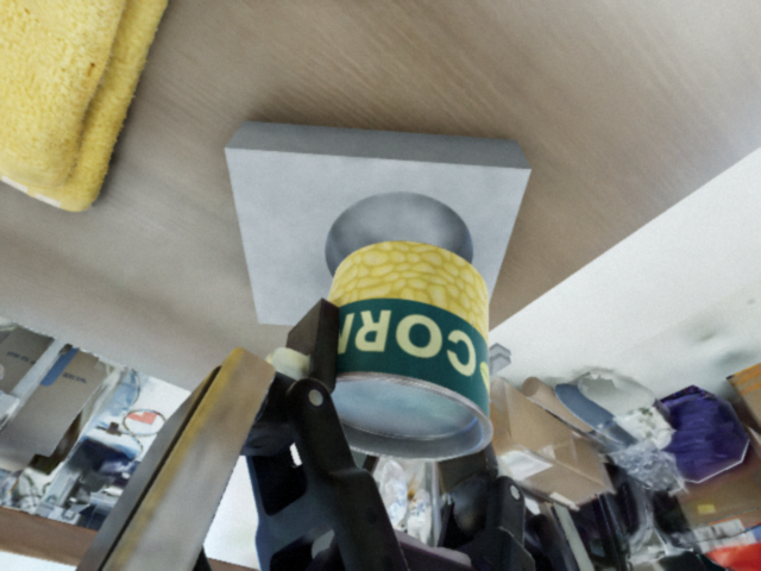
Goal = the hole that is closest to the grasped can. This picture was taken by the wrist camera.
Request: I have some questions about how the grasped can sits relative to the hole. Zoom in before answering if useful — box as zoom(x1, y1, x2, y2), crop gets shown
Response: zoom(280, 160, 630, 510)
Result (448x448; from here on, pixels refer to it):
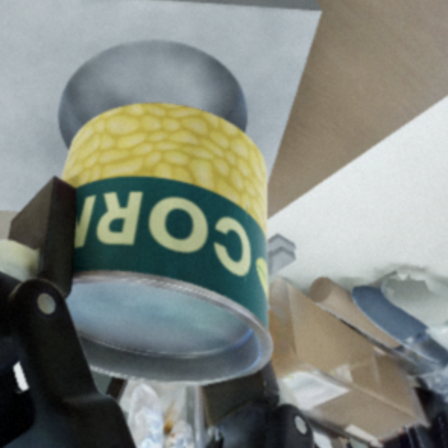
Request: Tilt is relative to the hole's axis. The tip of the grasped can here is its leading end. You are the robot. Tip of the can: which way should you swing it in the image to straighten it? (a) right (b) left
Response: b
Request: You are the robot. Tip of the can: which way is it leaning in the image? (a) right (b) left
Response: a
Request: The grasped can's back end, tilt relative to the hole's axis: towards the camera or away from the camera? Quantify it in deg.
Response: away, 8.1°
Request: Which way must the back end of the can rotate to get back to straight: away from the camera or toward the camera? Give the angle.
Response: Toward the camera, 8.1°
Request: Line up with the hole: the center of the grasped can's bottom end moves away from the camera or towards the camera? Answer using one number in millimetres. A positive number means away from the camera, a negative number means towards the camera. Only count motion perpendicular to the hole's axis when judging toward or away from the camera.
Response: -0.6
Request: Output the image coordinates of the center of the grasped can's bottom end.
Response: (165, 173)
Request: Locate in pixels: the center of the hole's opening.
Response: (152, 124)
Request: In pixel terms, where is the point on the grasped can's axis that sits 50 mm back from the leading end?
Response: (144, 318)
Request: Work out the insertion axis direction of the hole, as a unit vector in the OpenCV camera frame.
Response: [0.04, -0.66, 0.75]
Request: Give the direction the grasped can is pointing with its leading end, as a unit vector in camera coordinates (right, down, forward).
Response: [0.16, -0.76, 0.63]
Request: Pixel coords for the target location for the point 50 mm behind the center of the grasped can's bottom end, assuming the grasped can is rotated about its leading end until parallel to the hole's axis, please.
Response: (168, 307)
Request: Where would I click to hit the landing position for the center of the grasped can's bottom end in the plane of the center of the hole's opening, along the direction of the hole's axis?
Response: (164, 125)
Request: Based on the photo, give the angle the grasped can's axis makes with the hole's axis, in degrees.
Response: 10.8°
